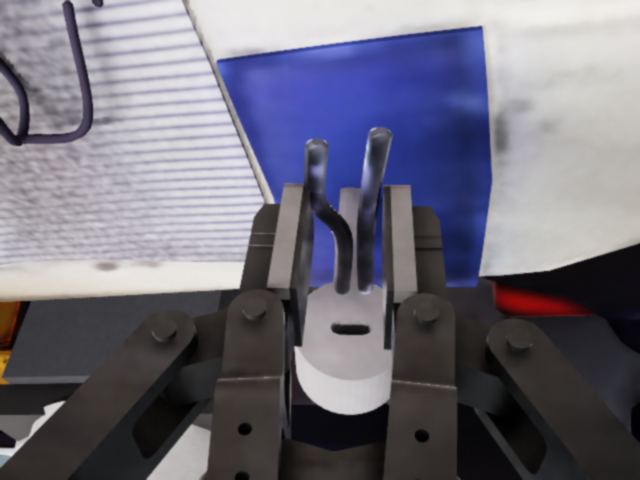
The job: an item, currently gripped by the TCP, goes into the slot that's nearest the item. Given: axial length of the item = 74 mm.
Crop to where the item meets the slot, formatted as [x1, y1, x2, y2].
[240, 210, 430, 400]
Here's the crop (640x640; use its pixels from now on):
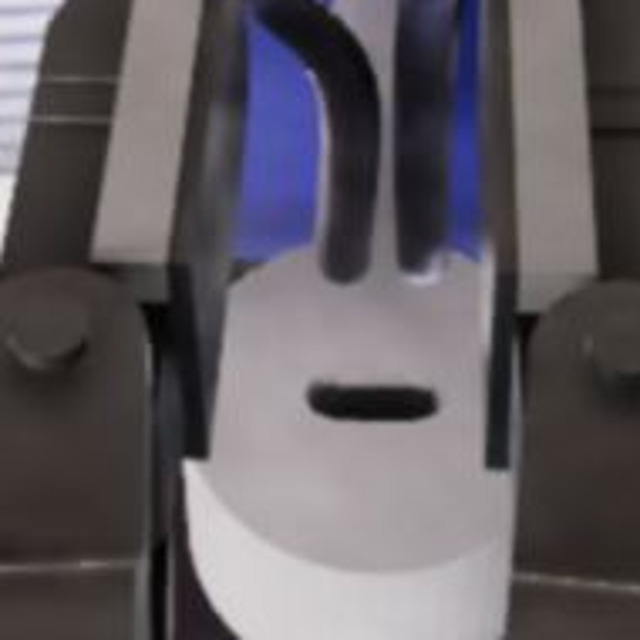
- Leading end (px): (382, 273)
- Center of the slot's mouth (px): (374, 396)
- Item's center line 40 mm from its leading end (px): (397, 25)
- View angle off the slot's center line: 29°
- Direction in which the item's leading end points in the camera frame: [0.01, 0.56, 0.83]
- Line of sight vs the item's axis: 30°
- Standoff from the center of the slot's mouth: 8 mm
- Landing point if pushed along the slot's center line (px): (379, 320)
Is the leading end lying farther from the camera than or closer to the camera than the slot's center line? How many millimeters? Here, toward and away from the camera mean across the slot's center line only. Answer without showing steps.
Farther, 8 mm
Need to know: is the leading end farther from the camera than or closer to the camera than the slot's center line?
Farther
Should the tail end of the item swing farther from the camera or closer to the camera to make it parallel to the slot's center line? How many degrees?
Farther, 2°
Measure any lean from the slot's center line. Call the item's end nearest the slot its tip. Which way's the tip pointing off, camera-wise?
Away from the camera.
